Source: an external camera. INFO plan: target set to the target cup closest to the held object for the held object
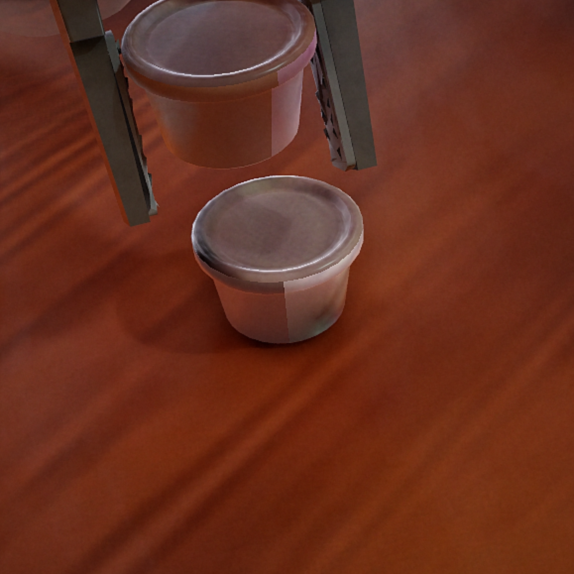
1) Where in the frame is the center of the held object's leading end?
(231, 131)

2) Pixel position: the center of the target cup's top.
(276, 223)

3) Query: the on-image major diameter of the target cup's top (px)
172 px

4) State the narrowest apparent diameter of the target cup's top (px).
104 px

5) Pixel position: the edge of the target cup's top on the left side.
(190, 233)

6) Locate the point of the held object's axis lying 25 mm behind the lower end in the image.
(217, 32)

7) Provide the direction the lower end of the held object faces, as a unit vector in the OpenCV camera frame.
[0.08, 0.75, 0.66]

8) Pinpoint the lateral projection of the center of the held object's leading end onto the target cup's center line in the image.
(265, 116)

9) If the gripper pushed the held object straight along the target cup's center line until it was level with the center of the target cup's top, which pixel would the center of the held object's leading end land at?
(244, 238)

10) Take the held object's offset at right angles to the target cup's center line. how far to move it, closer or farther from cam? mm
farther, 4.4 mm

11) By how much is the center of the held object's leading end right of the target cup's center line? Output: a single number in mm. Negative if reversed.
-7.9

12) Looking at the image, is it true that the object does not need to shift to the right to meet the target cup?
No

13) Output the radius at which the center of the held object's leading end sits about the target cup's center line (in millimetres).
9.0 mm
